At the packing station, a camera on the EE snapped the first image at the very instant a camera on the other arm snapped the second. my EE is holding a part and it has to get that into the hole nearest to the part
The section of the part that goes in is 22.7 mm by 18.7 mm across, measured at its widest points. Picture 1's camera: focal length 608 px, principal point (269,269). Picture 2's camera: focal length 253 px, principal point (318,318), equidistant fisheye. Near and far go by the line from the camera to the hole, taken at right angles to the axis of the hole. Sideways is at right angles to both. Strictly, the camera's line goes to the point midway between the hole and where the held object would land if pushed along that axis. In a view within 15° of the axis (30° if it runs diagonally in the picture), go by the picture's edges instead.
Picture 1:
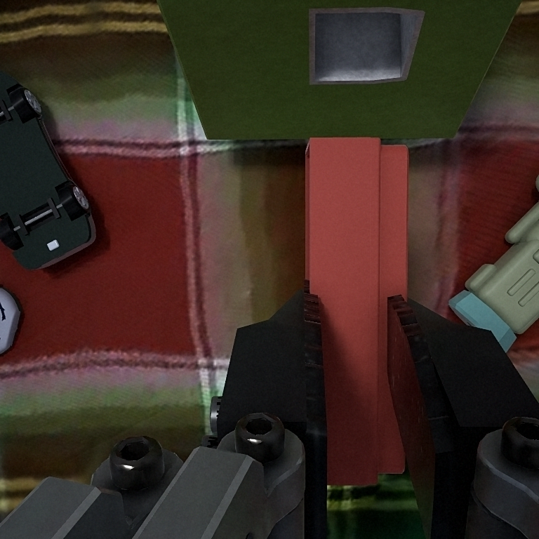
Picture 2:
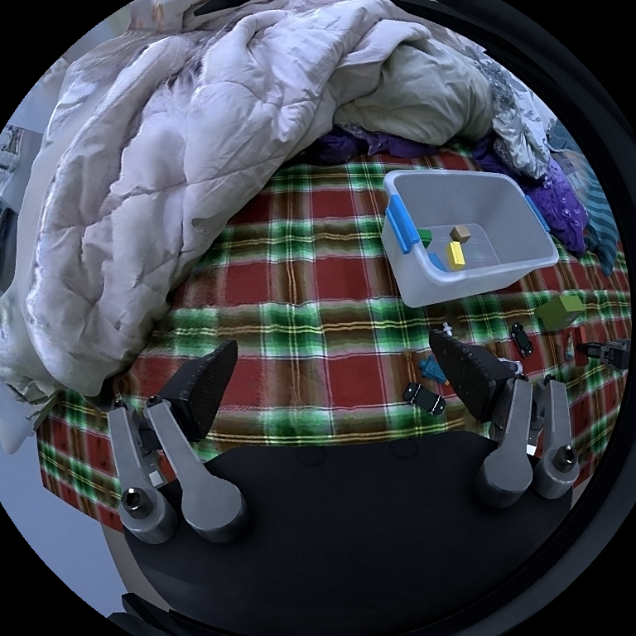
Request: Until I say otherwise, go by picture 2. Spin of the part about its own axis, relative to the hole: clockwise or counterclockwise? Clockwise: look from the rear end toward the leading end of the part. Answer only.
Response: clockwise
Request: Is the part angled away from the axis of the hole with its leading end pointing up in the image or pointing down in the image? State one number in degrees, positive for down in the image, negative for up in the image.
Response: -16
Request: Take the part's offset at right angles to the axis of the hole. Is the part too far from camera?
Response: No
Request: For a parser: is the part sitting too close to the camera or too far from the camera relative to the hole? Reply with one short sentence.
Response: It is too close to the camera.
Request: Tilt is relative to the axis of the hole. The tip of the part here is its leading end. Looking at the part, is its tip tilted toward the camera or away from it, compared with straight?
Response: toward
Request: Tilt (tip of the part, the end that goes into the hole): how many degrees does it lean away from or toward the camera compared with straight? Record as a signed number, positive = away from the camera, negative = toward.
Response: -10°
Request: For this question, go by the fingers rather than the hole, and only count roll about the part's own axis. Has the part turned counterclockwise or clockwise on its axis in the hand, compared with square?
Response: clockwise
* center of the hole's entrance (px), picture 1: (361,49)
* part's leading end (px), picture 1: (353,144)
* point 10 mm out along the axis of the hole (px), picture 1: (362,91)
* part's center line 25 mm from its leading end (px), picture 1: (352,267)
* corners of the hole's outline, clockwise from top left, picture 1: (315,13), (418,11), (401,79), (314,81)
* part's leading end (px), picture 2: (577,327)
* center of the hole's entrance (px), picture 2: (572,316)
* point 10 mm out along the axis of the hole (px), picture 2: (574,321)
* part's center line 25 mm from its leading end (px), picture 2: (579,341)
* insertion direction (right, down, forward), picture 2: [-0.03, -0.83, 0.55]
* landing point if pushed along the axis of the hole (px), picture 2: (572,316)
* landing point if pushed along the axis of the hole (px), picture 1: (352,45)
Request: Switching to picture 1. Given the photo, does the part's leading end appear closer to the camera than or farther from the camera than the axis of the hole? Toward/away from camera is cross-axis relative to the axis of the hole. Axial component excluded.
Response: closer
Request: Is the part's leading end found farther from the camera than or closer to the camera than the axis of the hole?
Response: closer
